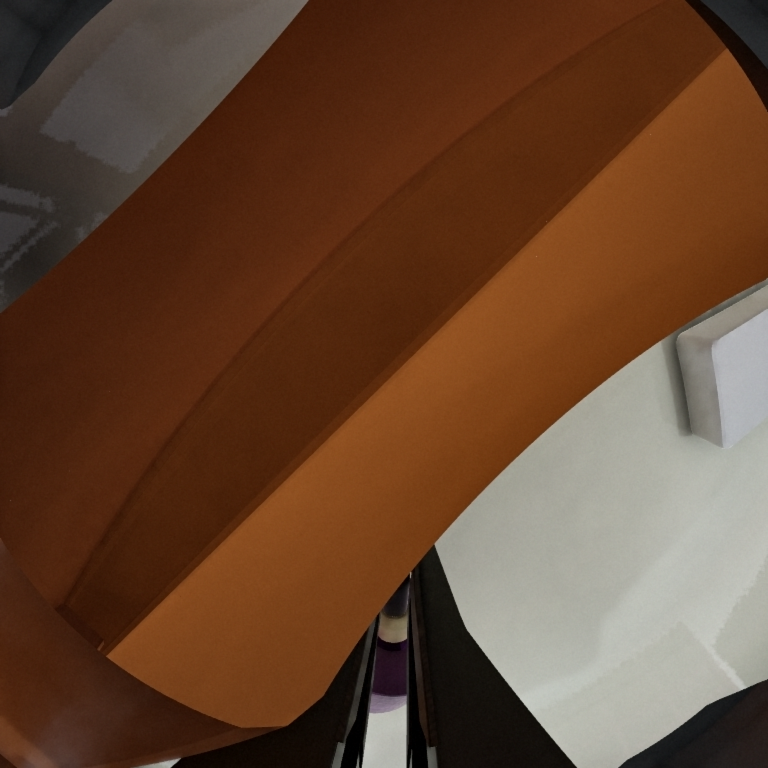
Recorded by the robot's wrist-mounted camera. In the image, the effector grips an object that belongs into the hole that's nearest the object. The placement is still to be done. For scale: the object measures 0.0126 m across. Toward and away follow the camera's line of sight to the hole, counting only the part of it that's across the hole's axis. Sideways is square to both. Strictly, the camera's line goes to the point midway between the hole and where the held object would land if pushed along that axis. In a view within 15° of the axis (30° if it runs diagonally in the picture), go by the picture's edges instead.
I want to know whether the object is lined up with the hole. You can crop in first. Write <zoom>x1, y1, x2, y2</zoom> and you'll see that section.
<zoom>340, 570, 440, 670</zoom>
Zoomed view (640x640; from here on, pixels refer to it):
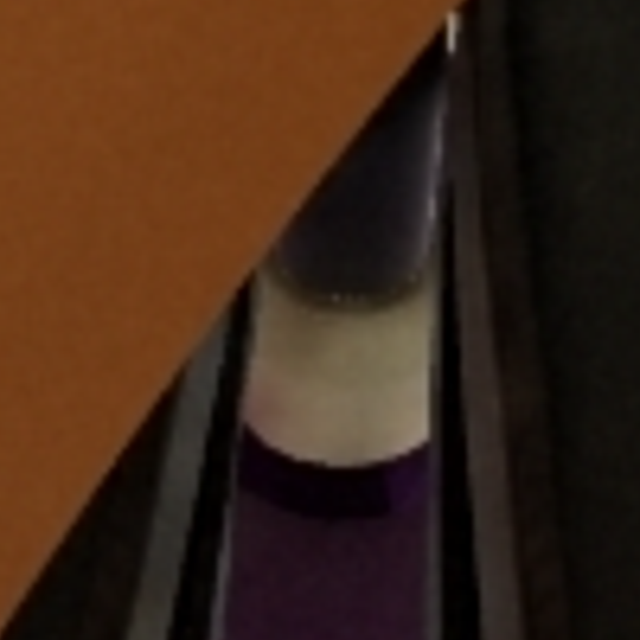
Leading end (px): (343, 372)
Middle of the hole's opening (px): (334, 389)
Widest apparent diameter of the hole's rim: 291 px
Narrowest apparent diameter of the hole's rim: 253 px
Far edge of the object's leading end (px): (396, 283)
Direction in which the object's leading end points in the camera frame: [-0.01, 0.89, 0.46]
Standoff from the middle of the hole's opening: 0.30 cm
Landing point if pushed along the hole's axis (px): (331, 391)
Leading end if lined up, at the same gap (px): (345, 371)
